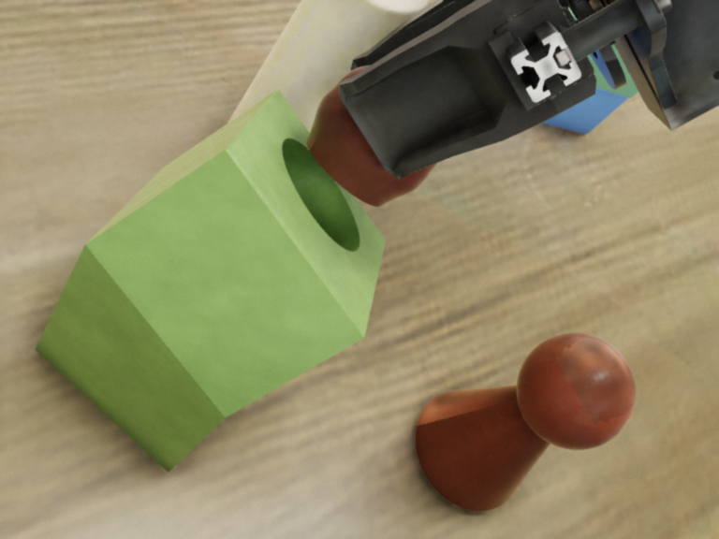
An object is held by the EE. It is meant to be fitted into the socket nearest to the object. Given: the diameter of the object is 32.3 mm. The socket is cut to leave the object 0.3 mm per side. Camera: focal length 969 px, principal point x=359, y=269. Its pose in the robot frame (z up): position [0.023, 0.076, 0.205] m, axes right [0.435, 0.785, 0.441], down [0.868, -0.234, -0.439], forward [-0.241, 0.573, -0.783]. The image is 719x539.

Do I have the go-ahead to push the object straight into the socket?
Not yet. Tilt the object's tail end 15 degrees toward the bottom of the picture, pivoting on its leading end. Shift the object 2 mm toward the bottom of the picture and 4 mm toward the viewer. Then push it straight in.
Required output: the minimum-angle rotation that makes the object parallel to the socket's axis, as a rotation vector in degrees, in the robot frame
[-6, 11, -8]
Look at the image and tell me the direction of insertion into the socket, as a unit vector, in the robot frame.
[0.00, -0.59, -0.81]
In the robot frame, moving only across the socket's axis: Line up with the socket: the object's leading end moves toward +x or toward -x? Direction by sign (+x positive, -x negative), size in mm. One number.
3
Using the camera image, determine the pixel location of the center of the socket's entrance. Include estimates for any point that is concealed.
x=322, y=194
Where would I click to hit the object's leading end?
x=345, y=171
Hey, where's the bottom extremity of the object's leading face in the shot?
x=383, y=206
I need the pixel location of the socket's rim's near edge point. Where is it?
x=305, y=205
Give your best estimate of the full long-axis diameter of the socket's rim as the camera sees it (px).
132 px
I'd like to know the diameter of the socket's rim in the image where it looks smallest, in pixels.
38 px
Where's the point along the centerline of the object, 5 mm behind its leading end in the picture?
x=358, y=157
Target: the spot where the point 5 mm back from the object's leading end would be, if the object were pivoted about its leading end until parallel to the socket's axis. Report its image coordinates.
x=361, y=161
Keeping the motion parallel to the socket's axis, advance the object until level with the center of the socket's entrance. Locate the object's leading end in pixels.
x=322, y=186
